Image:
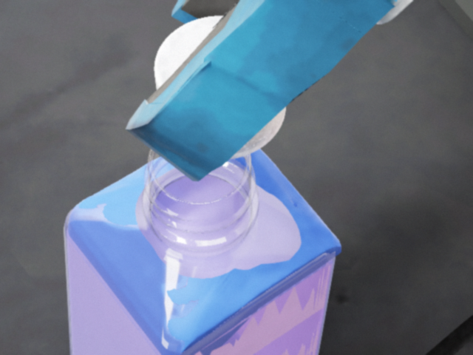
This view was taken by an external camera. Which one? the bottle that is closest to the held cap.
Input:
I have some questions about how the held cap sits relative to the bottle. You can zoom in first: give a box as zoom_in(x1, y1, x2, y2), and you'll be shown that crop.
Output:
zoom_in(100, 10, 360, 270)
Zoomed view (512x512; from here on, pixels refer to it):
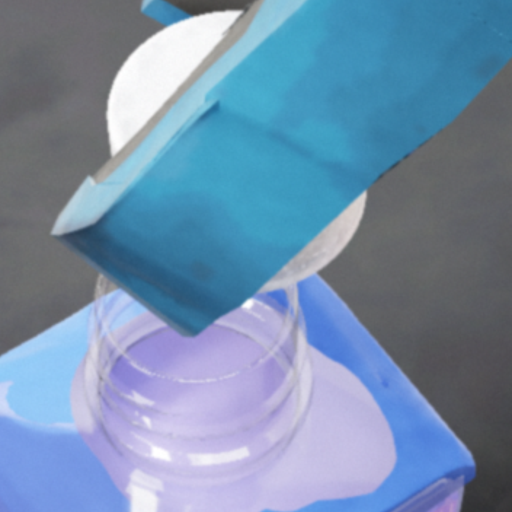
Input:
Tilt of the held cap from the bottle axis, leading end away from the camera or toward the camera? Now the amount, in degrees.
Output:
Toward, 1°
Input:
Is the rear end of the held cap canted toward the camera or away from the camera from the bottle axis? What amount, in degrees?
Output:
Away, 1°
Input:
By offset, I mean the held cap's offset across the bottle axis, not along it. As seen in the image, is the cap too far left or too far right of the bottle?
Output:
Too far right
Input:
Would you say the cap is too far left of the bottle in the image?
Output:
No
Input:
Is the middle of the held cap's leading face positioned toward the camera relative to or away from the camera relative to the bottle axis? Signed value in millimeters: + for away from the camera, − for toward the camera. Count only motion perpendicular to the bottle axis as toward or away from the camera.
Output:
14
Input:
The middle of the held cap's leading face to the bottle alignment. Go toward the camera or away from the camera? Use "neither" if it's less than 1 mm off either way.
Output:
Toward
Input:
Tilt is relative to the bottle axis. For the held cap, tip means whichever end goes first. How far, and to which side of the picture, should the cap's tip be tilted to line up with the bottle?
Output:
7° to the left
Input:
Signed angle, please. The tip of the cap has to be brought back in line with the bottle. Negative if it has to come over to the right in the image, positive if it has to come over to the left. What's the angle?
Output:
7°
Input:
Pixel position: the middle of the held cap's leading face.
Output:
(241, 193)
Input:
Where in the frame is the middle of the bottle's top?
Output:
(196, 294)
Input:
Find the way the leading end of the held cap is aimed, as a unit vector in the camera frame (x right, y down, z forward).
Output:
[0.07, 0.57, 0.82]
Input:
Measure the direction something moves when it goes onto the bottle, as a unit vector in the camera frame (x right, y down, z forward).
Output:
[-0.05, 0.56, 0.83]
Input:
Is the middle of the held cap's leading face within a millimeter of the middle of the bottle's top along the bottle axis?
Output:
No
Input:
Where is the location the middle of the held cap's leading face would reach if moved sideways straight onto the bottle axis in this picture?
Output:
(198, 263)
